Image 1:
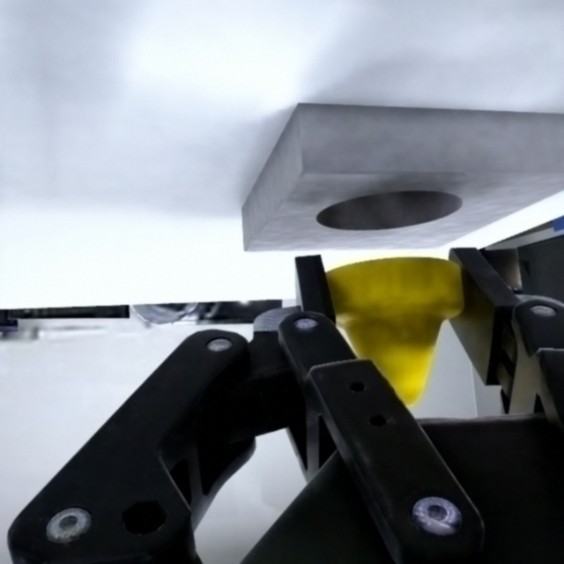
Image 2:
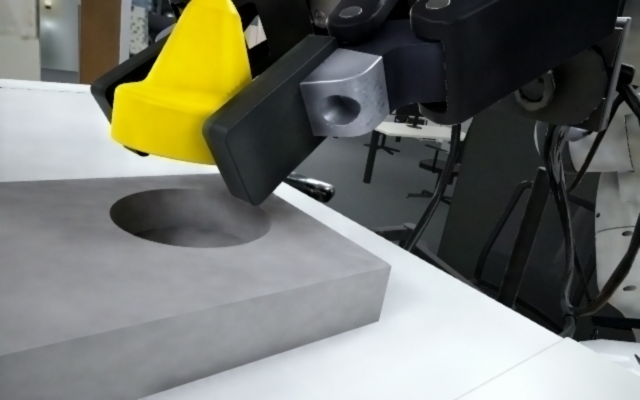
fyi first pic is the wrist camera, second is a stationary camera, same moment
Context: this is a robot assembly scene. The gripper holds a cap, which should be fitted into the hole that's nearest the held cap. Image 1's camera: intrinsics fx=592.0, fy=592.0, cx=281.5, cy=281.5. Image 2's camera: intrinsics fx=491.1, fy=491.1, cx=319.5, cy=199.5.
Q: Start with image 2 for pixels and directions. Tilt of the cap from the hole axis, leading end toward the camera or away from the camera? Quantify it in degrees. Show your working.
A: If it were straight, the cap would be seen about 76° from end-on
It's seen about 80° from end-on
Its tail end leans 80 - 76 = 4° away from the camera, so its leading end points toward the camera
Final answer: Toward, 4°
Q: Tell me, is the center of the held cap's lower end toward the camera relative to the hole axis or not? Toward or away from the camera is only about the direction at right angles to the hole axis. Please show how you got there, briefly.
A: Image 2: leading end at (194, 146), hole at (194, 214)
Image 1: leading end at (387, 275), hole at (388, 212)
Let g be the gap along the axis, d the offset away from image 2's camera, and s the offset to the right in image 2
s ≈ -1.5 mm
In image 2 it looks 16.5 mm out along the axis: 0.93 g + 0.36 d = 16.5
In image 1 it looks -1.7 mm across the axis (right is positive): -0.64 d + 0.77 s = -1.7
Solving: g = 17.4 mm, d = 0.9 mm
Final answer: No
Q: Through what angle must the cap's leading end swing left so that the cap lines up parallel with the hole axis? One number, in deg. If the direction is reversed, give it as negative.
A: -3
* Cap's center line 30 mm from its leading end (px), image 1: (397, 386)
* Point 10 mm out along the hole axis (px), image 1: (391, 248)
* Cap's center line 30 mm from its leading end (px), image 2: (212, 20)
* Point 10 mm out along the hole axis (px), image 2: (197, 177)
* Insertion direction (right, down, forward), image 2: [-0.16, 0.94, 0.31]
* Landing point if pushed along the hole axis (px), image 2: (188, 212)
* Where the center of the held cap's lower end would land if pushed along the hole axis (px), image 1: (382, 213)
